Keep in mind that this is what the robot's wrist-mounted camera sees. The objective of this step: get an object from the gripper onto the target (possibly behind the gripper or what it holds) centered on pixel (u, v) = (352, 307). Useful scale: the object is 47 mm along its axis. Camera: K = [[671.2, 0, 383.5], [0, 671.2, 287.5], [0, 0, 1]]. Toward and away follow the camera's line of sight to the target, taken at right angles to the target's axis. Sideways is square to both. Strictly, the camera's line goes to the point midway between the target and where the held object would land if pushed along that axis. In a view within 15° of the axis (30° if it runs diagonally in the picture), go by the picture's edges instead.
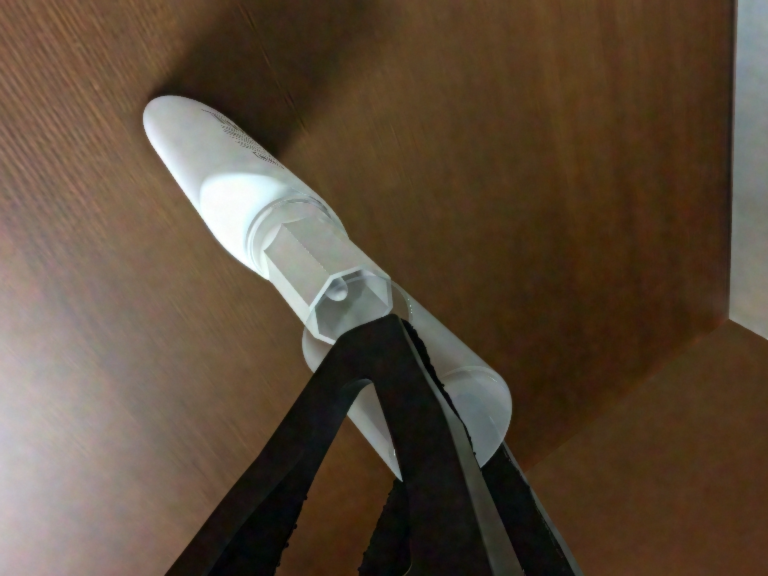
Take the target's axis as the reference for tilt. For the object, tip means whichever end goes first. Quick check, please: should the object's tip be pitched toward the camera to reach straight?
Yes

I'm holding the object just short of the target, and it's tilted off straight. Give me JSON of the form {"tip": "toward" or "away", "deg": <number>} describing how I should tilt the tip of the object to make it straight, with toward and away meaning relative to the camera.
{"tip": "toward", "deg": 4}

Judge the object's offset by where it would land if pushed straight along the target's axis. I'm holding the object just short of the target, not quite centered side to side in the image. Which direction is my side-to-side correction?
Rightward.
